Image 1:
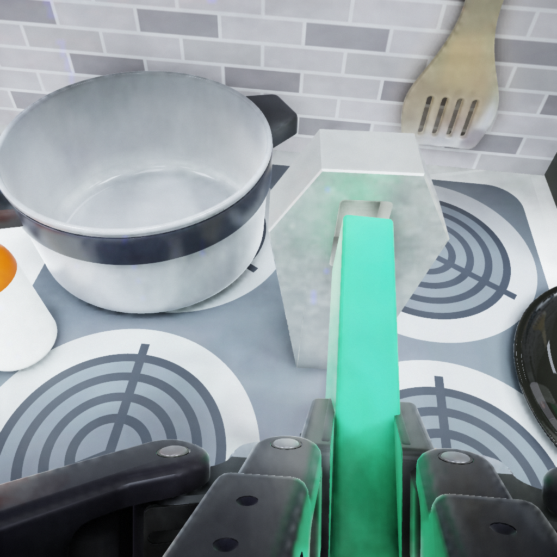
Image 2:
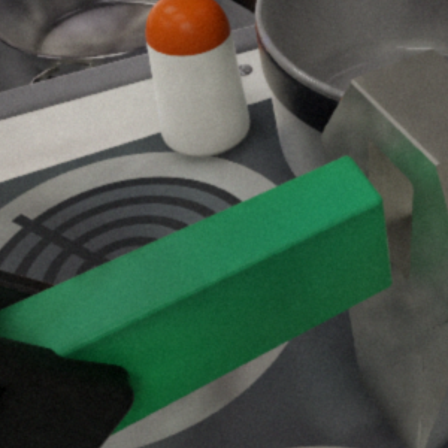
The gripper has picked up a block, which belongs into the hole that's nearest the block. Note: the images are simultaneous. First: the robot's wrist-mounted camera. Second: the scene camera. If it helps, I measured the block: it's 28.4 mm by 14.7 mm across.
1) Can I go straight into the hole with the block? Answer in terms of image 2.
Not yet. Tilt the block's rear end 7° to the near side, pivoting on its leading end. Then push it straight in.
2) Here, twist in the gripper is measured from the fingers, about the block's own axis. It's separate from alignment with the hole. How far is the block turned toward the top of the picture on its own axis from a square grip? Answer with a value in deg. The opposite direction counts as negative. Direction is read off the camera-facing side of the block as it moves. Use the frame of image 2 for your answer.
-9
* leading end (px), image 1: (360, 245)
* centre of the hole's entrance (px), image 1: (359, 236)
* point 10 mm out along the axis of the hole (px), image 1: (361, 259)
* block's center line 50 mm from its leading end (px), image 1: (358, 397)
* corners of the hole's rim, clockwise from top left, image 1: (340, 199), (393, 201), (375, 268), (328, 266)
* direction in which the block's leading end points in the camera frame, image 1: [0.10, -0.81, 0.57]
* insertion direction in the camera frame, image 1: [0.03, -0.76, 0.65]
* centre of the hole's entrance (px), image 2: (389, 212)
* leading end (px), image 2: (372, 220)
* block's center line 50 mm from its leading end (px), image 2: (128, 341)
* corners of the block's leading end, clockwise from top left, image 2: (349, 150), (385, 198), (395, 286), (362, 240)
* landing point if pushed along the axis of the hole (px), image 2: (389, 212)
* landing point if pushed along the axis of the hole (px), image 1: (359, 236)
